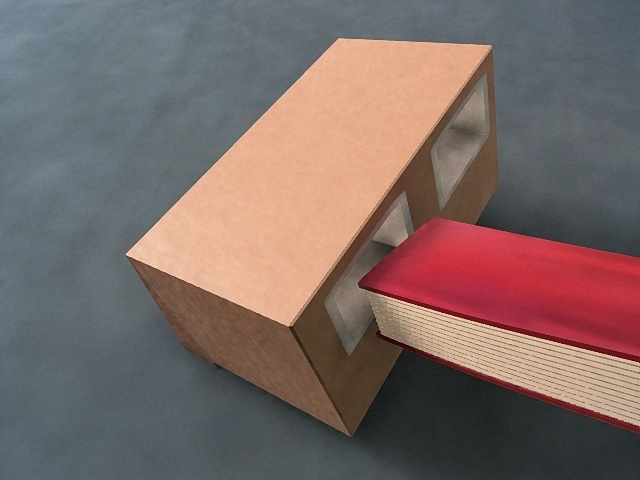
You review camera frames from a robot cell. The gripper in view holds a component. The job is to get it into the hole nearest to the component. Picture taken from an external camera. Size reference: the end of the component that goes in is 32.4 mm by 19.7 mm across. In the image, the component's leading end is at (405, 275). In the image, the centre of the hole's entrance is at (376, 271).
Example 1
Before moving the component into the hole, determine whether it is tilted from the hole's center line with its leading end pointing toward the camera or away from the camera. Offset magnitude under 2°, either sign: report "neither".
Away
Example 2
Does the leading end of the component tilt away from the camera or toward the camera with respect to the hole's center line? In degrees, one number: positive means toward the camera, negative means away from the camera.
-15
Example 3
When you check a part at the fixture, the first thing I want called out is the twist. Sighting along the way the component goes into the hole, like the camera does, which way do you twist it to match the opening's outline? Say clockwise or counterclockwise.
counterclockwise
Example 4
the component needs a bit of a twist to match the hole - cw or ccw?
ccw
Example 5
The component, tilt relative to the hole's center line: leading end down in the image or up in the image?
Down
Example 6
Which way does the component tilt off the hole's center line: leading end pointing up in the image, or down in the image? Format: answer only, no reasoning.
Down
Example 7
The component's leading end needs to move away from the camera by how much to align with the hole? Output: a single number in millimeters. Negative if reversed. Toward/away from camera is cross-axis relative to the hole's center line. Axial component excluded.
-4.8
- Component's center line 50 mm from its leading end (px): (597, 326)
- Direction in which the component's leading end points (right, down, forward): [-0.65, -0.16, 0.74]
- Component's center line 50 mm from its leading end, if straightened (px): (607, 339)
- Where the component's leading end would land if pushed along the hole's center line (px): (385, 268)
